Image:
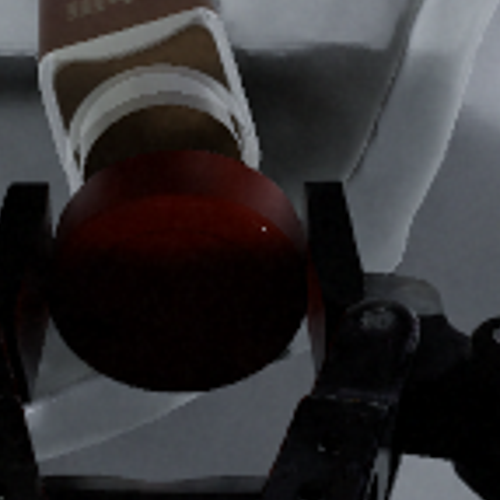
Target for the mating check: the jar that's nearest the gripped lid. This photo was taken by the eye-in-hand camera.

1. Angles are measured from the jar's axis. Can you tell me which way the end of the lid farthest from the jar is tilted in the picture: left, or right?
Left

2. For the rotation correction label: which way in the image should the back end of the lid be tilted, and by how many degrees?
Right, 8°

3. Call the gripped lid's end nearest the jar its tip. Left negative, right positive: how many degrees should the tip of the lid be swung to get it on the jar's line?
-8°

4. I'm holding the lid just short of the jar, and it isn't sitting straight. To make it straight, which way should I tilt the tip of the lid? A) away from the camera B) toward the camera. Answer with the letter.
A

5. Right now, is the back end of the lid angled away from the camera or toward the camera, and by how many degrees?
Away from the camera, 3 degrees

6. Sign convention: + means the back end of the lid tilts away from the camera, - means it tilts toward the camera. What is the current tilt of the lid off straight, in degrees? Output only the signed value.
+3
